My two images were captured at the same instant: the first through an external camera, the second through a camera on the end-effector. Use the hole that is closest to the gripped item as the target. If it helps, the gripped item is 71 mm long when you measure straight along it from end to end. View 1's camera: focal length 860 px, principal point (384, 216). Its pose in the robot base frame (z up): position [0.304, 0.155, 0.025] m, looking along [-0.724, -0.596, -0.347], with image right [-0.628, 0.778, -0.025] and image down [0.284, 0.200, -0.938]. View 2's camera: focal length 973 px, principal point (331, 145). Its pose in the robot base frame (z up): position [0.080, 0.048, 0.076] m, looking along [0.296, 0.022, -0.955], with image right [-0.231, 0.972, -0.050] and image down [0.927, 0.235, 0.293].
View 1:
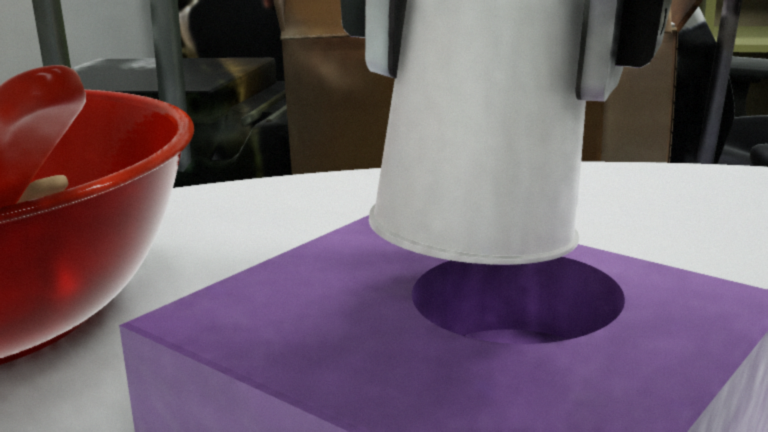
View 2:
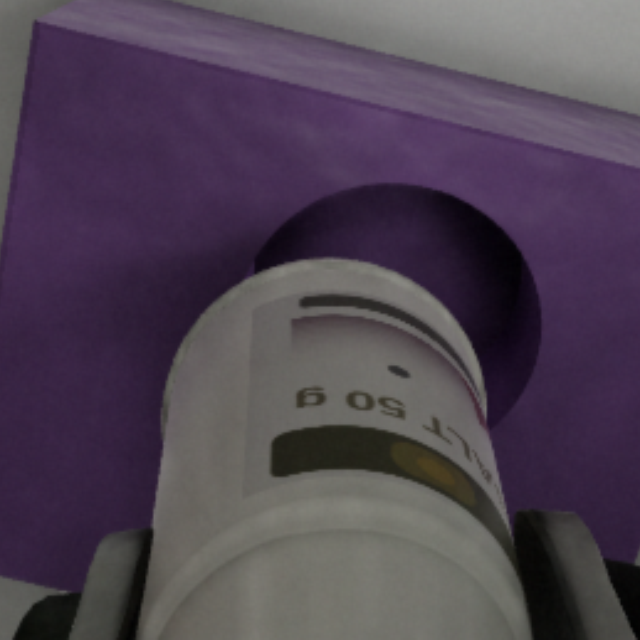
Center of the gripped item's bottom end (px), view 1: (472, 231)
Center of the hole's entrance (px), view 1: (516, 292)
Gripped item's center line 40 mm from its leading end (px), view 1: (492, 47)
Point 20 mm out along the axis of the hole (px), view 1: (519, 209)
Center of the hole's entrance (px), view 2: (387, 331)
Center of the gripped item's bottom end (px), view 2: (324, 413)
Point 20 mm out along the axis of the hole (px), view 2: (388, 402)
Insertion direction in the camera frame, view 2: [0.05, -0.29, 0.95]
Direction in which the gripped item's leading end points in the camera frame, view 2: [-0.02, -0.21, 0.98]
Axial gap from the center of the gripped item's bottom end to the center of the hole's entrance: 15.2 mm
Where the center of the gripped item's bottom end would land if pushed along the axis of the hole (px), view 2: (330, 359)
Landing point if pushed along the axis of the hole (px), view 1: (471, 294)
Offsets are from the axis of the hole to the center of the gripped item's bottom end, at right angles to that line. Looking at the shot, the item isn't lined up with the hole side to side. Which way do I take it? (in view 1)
Right
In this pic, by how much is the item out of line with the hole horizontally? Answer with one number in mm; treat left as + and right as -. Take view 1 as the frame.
+10.0 mm
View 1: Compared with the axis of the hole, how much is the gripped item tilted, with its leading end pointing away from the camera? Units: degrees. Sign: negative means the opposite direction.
-4
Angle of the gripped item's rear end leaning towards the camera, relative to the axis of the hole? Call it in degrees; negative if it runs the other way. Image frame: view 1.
-4
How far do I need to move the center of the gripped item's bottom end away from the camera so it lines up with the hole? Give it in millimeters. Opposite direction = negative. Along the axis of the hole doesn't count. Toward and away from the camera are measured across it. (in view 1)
2.0
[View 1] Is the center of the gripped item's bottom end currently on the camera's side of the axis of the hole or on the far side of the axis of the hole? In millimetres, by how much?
Camera's side, 2.0 mm
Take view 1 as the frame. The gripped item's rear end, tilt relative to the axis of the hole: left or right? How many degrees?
Right, 5 degrees
